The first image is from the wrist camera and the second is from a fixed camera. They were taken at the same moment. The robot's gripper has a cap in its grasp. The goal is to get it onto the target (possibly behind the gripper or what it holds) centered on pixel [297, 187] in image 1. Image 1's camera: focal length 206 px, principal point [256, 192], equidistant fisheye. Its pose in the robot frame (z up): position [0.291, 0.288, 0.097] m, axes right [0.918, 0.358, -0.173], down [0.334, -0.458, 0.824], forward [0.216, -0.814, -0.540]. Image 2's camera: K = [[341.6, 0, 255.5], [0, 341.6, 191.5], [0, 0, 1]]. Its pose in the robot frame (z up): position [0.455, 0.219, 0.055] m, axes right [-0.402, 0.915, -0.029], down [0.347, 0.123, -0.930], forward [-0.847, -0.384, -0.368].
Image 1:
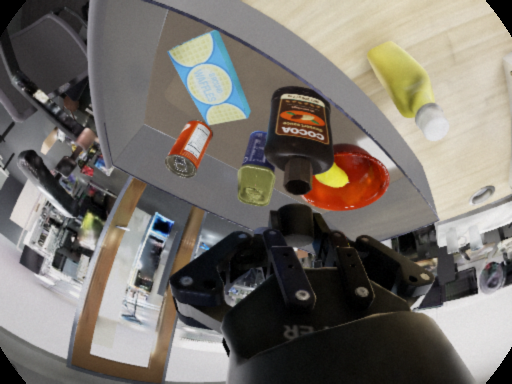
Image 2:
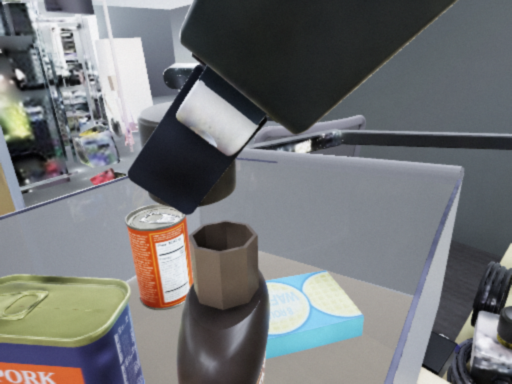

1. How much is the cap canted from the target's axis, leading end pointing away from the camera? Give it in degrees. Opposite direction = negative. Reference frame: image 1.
1
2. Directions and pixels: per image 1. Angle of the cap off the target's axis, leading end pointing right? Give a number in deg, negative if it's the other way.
-7
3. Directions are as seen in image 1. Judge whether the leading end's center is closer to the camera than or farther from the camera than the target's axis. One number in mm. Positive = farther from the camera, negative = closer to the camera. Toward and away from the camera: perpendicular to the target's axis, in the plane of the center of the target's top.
9.2
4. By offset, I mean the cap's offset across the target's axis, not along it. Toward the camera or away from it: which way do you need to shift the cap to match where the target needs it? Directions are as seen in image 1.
Toward
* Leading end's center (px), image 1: [294, 212]
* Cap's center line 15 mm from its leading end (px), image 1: [294, 228]
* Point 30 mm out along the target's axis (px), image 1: [295, 219]
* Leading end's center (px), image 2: [192, 186]
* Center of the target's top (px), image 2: [222, 235]
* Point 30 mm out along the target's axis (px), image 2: [216, 155]
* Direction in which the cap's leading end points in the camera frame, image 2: [0.01, 0.88, 0.47]
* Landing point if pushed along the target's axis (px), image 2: [197, 235]
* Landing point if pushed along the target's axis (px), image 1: [296, 193]
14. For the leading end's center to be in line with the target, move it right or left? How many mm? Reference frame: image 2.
9.1 mm right
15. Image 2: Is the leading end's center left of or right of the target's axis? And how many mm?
9.1 mm left
